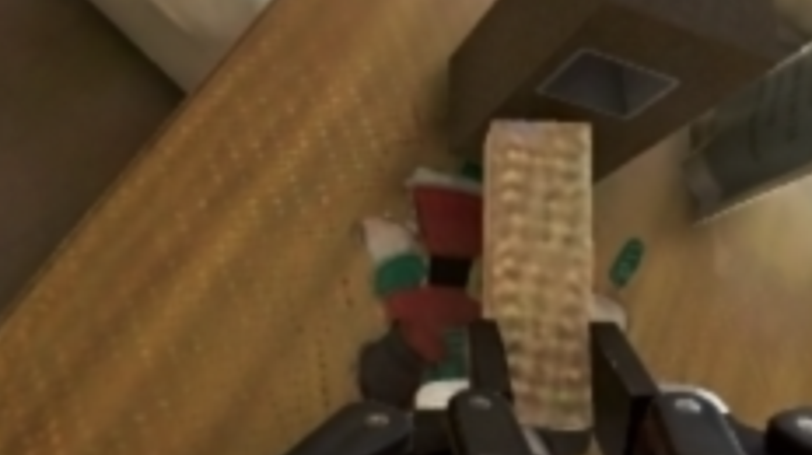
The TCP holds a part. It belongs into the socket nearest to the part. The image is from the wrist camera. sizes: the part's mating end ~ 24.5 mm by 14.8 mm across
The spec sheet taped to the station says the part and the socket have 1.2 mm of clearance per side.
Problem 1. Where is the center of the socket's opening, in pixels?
(606, 86)

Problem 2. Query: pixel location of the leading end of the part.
(535, 133)

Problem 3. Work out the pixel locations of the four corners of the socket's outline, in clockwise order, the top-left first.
(540, 91), (584, 50), (675, 81), (626, 117)

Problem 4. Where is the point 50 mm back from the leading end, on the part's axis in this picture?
(535, 325)

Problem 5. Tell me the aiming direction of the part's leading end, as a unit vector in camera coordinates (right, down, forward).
[0.03, -0.98, 0.17]

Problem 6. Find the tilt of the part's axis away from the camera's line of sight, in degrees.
65°

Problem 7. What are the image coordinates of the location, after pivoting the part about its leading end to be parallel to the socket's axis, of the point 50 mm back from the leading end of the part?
(539, 320)

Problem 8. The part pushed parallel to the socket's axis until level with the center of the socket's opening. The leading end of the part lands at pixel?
(534, 109)

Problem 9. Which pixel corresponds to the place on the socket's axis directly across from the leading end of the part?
(608, 111)

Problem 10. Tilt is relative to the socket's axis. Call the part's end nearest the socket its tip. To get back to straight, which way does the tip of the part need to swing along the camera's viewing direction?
Away from the camera

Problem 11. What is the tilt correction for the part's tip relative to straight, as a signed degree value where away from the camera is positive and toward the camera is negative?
+6°

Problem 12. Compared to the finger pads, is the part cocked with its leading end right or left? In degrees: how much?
right, 1°

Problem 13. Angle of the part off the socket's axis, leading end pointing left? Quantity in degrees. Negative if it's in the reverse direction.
-1

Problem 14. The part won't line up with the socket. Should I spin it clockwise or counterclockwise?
Spin it 23° clockwise.

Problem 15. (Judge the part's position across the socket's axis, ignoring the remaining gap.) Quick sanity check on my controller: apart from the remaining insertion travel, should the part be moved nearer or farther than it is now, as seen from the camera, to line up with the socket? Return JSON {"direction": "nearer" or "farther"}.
{"direction": "nearer"}

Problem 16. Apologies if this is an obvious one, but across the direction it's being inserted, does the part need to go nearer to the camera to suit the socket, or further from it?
nearer

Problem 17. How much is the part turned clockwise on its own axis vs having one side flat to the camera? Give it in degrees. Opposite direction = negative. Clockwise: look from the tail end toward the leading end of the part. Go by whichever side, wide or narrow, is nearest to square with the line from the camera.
11

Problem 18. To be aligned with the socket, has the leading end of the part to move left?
no
